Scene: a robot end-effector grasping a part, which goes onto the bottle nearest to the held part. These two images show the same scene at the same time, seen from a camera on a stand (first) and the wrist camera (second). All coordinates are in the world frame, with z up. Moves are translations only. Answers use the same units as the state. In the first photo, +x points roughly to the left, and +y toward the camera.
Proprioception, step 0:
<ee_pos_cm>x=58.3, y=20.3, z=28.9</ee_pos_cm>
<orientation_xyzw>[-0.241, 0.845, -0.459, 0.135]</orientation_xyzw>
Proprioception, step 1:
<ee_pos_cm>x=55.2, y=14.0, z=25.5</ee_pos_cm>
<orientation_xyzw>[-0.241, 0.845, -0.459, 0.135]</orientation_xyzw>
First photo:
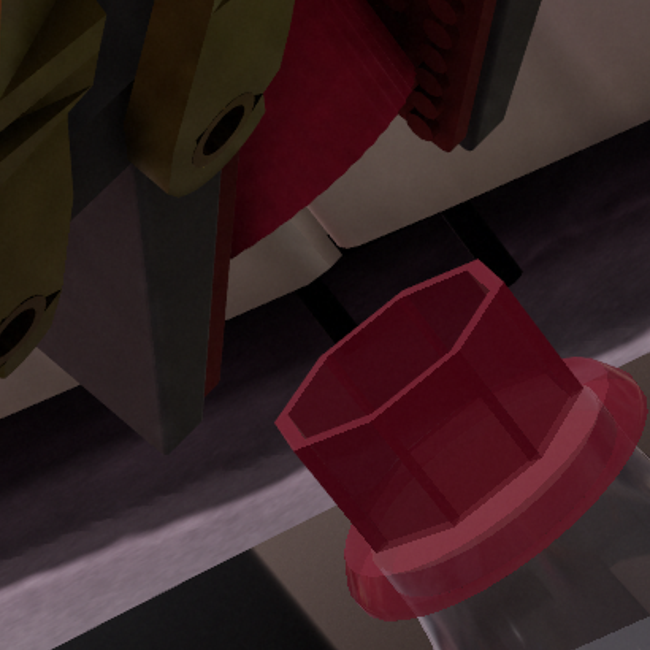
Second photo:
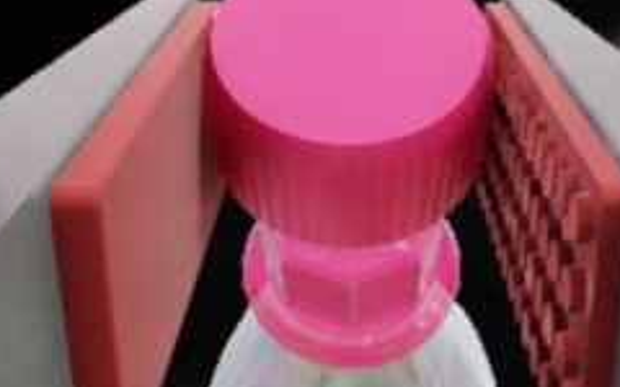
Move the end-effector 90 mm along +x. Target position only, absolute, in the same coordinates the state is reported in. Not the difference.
x=64.2, y=14.0, z=25.5
